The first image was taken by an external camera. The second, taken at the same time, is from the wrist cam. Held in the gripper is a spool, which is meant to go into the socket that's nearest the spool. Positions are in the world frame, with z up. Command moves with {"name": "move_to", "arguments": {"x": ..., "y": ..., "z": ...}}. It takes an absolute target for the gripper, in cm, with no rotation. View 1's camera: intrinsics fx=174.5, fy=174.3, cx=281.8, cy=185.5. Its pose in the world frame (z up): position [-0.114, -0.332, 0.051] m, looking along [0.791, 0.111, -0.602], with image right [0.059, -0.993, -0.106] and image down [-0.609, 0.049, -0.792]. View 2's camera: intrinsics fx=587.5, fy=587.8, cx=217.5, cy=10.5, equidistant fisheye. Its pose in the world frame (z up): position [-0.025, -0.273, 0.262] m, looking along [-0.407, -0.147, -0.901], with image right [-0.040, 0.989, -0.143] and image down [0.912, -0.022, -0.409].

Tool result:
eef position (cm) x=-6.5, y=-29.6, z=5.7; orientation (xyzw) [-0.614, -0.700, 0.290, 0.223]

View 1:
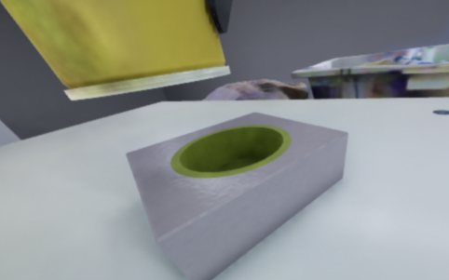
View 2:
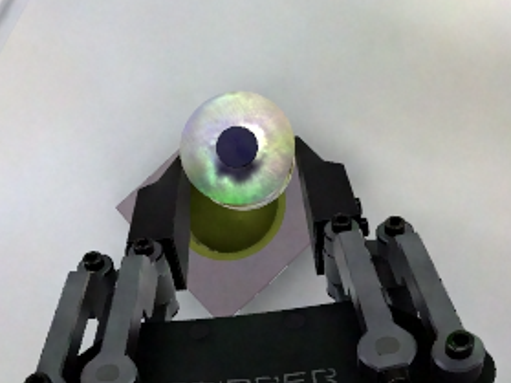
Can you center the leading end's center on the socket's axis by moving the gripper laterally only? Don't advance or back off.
{"name": "move_to", "arguments": {"x": -5.1, "y": -30.5, "z": 5.7}}

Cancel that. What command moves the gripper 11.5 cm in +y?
{"name": "move_to", "arguments": {"x": -6.5, "y": -18.1, "z": 5.7}}
